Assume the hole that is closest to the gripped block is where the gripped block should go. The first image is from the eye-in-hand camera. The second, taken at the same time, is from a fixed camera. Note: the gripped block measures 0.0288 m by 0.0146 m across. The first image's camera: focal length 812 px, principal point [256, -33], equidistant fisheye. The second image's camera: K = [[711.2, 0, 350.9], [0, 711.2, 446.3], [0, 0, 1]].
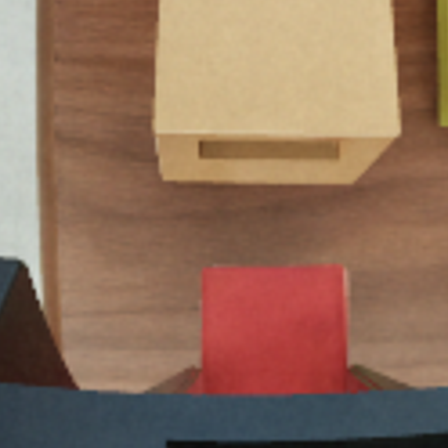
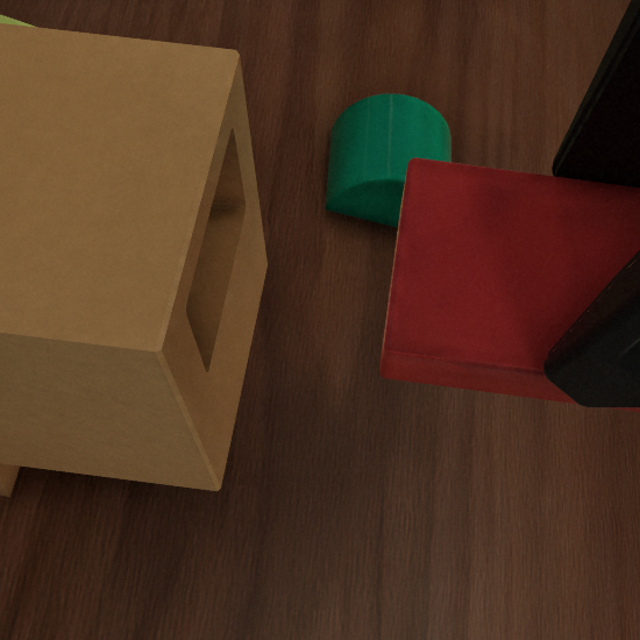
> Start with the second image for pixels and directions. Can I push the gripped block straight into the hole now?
Not yet. Twist the gripped block 13.1° clockwise, as seen from its back end. Then slide it straight in.
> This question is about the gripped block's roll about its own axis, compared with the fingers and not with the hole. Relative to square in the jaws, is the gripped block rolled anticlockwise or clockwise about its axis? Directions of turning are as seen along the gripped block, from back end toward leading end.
Anticlockwise
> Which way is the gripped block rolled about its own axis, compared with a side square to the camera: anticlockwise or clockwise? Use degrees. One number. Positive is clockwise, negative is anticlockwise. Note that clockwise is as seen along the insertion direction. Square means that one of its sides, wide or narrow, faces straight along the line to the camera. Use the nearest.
23.7
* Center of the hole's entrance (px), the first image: [273, 150]
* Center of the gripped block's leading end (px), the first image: [276, 267]
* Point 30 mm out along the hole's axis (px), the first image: [274, 291]
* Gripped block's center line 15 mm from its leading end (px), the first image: [277, 339]
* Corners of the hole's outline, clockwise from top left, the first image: [199, 139], [354, 141], [339, 160], [198, 158]
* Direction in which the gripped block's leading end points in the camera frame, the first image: [-0.01, -0.91, 0.42]
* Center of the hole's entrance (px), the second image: [219, 251]
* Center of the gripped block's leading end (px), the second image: [391, 271]
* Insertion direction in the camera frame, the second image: [-0.99, -0.13, 0.02]
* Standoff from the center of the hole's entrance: 25 mm
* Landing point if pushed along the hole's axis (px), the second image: [220, 250]
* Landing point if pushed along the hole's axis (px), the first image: [275, 151]
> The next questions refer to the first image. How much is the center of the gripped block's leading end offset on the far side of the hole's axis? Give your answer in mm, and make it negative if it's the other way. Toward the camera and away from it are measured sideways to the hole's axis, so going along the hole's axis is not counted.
0
